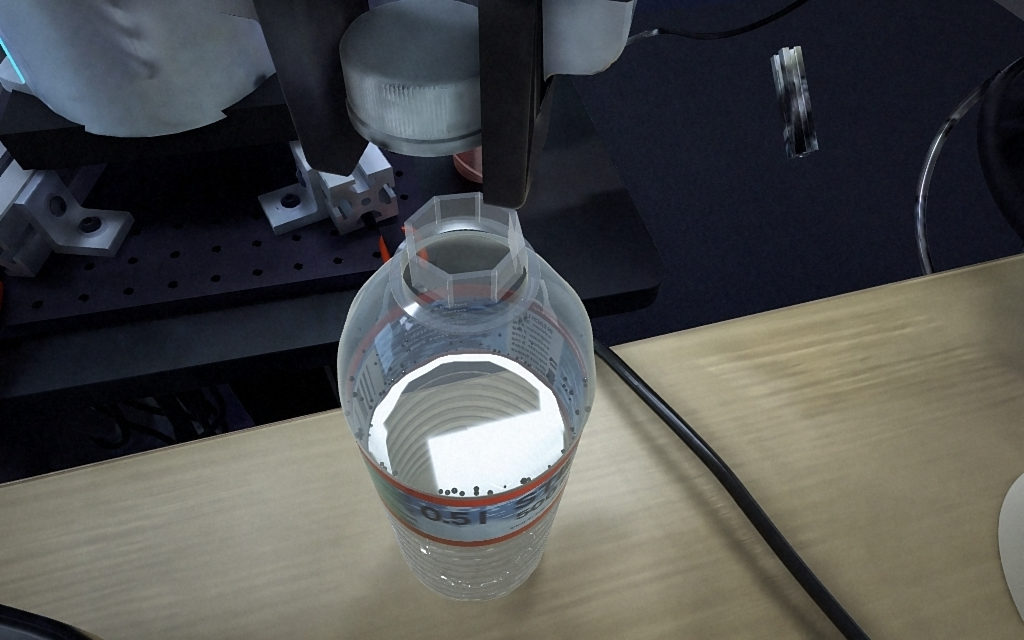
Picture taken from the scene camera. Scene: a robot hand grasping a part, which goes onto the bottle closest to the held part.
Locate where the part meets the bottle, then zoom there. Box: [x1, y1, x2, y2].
[230, 0, 610, 380]
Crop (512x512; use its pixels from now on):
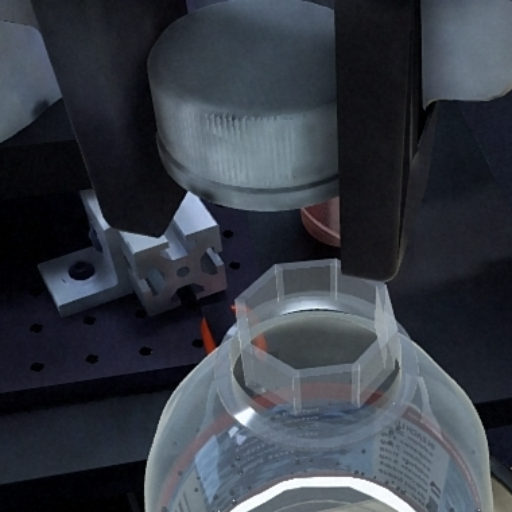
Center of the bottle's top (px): (315, 314)
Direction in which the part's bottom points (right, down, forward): [-0.03, 0.59, 0.80]
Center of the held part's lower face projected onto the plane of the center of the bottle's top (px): (279, 250)
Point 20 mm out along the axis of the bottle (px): (312, 198)

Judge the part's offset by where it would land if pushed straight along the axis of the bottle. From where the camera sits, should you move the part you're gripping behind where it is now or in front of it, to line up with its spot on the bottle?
In front

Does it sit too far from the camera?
Yes.
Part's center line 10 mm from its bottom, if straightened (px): (266, 68)
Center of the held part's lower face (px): (271, 141)

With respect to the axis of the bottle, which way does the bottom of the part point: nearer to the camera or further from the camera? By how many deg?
Nearer, 1.1 degrees

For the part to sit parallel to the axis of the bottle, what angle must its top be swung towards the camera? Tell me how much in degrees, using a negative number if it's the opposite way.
1.1
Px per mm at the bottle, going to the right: 7.2
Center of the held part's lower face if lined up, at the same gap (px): (312, 207)
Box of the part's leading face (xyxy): [159, 80, 381, 212]
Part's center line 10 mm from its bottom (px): (265, 67)

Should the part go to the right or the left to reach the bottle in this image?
The right

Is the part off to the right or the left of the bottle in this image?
The left
